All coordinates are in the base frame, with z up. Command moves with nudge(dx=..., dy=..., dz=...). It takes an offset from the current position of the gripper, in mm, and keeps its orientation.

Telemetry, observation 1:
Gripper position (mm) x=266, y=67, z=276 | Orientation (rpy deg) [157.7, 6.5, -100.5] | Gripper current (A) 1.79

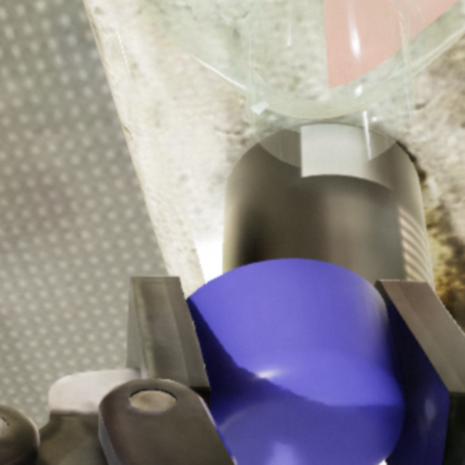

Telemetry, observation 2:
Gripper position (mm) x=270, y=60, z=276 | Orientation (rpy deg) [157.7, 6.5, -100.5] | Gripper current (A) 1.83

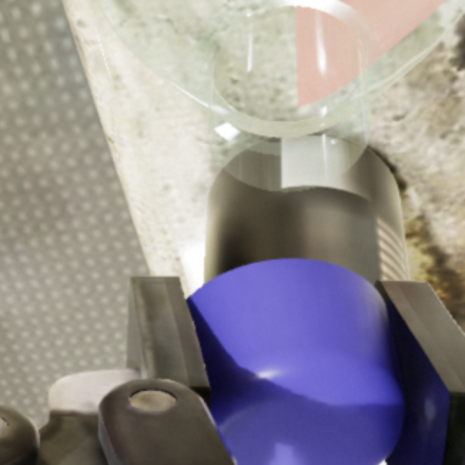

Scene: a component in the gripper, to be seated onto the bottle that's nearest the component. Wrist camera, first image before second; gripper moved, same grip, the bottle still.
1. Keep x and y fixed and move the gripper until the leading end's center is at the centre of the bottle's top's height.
nudge(dx=0, dy=0, dz=-34)
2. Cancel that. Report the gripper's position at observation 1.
x=266, y=67, z=276
